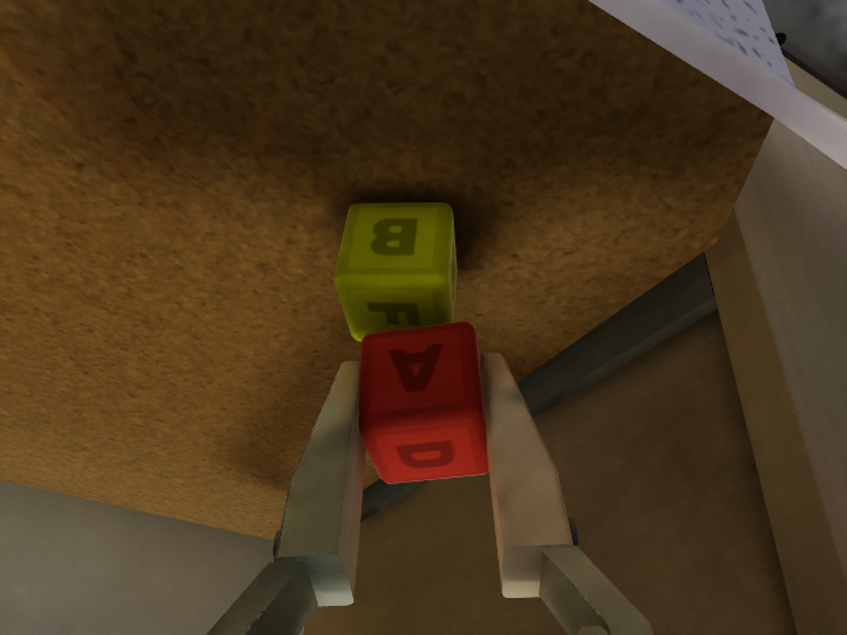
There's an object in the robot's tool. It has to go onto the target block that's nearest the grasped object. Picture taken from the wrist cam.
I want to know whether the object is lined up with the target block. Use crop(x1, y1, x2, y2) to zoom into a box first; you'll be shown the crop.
crop(280, 200, 600, 520)
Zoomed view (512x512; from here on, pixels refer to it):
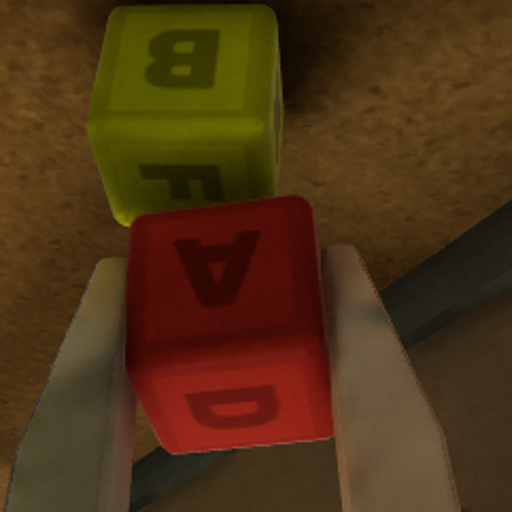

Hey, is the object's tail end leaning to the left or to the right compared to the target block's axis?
right

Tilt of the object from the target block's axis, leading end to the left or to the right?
left

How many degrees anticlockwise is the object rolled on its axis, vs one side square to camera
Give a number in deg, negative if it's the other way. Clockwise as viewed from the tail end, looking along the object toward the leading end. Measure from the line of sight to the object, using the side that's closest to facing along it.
9

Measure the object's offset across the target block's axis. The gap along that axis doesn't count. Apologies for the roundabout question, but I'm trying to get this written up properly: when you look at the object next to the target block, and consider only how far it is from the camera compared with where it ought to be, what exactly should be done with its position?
Move it closer to the camera

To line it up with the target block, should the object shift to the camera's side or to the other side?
the camera's side

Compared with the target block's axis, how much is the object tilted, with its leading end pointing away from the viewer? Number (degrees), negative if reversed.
6

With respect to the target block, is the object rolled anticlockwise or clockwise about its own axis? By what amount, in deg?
anticlockwise, 5°

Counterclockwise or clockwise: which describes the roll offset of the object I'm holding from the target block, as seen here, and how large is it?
Counterclockwise, 5°.
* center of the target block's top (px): (183, 185)
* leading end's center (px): (232, 252)
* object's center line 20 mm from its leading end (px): (234, 338)
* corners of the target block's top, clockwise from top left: (85, 132), (261, 133), (271, 232), (117, 230)
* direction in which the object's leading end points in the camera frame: [-0.02, -0.75, 0.66]
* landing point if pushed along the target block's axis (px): (235, 216)
